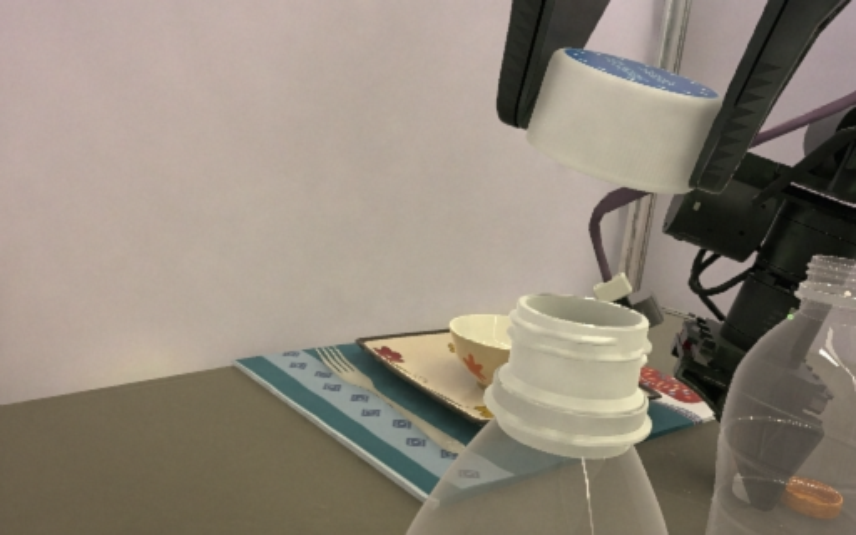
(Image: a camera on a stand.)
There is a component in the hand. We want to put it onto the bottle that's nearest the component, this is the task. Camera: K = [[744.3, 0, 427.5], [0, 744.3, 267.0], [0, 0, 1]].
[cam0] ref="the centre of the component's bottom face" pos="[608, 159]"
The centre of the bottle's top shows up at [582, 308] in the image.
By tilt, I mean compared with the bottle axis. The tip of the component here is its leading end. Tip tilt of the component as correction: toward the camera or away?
As correction, the tip should be tilted 11.9° toward the camera.
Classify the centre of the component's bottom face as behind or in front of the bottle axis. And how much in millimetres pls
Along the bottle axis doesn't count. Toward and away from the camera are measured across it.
in front, 5.5 mm
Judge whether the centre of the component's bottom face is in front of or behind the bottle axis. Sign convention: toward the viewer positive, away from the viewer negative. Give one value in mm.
5.5
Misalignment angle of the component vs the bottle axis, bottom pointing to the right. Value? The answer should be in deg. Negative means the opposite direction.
-10.5
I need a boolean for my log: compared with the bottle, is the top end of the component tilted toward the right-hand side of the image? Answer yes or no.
yes
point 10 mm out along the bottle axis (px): [590, 257]
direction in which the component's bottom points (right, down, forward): [-0.23, 0.87, 0.43]
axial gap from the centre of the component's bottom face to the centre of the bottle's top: 28.7 mm
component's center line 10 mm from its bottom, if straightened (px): [617, 101]
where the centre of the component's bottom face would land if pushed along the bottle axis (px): [583, 315]
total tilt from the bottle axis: 15.8°
